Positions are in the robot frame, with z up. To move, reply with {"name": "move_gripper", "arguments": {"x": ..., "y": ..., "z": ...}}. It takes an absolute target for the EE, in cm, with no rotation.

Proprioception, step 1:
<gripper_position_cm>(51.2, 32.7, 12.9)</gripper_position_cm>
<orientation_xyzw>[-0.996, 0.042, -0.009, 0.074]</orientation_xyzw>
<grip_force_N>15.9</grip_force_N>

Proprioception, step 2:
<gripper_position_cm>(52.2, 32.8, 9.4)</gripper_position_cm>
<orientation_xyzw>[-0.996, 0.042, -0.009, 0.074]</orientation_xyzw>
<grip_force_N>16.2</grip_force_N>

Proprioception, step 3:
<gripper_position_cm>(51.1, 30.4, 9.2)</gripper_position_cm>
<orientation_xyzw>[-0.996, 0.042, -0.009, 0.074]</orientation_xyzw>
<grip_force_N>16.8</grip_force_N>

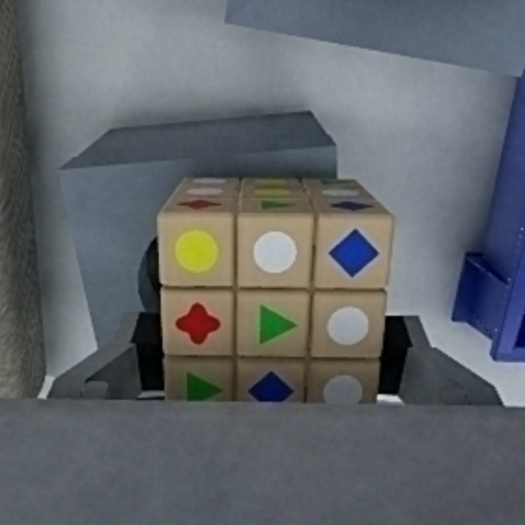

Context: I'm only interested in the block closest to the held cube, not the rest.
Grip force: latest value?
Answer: 16.8 N
